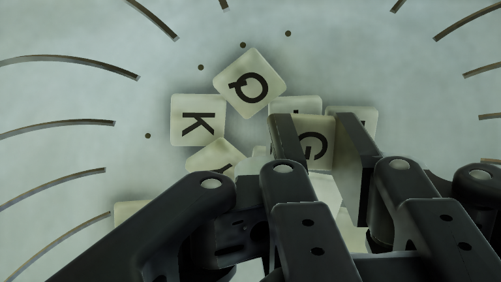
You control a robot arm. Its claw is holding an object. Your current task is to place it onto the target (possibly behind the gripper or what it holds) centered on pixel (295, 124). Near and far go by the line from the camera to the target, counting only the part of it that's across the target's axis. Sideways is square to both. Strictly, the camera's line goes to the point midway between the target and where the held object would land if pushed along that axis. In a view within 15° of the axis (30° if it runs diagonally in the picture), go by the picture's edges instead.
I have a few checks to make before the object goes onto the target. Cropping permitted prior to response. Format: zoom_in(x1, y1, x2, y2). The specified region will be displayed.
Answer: zoom_in(250, 70, 370, 190)
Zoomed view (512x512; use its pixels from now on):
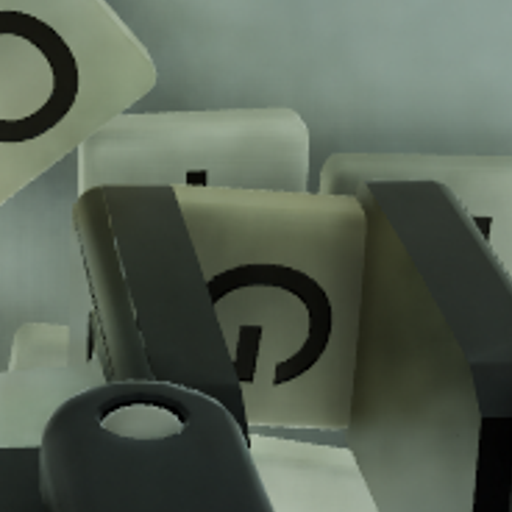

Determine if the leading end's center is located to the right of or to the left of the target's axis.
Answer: right

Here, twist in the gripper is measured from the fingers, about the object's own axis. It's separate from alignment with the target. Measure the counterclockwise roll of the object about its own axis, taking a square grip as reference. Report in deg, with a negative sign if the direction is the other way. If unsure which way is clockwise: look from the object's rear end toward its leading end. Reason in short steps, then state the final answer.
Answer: Across its leading end, its midline runs from (133, 289) to (365, 304)
Square in the fingers, that would run from (132, 299) to (366, 294)
So it's rolled about 5° clockwise
=> -5

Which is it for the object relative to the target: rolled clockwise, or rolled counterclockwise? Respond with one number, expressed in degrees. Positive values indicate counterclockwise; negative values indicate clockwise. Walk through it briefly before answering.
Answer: Across its leading end, its midline runs from (133, 289) to (365, 304)
Matched to the target, that would run from (132, 301) to (366, 291)
So it's rolled about 7° clockwise
=> -7

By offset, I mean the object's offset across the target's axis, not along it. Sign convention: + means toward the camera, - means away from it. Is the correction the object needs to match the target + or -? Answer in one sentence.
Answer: The correction is +.

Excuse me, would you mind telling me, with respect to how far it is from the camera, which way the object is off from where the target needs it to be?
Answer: Too far from the camera

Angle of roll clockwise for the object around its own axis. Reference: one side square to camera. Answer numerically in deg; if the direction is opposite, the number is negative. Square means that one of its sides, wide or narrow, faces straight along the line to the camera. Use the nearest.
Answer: 28

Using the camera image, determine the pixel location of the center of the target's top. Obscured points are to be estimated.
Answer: (196, 234)

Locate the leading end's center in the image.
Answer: (249, 296)

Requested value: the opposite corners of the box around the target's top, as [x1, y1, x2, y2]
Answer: [83, 123, 313, 342]

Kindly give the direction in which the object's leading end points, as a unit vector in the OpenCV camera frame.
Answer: [-0.07, -0.44, 0.90]

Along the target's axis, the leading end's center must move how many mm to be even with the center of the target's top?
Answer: 10.5 mm

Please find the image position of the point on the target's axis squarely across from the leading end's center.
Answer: (217, 287)

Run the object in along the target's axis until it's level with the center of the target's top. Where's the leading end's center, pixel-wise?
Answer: (226, 243)
